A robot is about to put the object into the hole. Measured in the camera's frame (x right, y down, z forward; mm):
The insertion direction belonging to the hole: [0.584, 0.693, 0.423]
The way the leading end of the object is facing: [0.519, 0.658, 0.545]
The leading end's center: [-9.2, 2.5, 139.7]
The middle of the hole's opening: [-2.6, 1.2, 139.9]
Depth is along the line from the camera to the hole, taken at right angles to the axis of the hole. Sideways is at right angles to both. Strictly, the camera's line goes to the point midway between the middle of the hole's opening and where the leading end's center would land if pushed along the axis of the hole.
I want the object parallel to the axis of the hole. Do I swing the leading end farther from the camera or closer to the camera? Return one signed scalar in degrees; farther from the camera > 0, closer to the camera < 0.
-8

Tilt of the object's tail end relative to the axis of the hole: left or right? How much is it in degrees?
right, 1 degree

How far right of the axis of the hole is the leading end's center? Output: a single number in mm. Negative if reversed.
-5.9
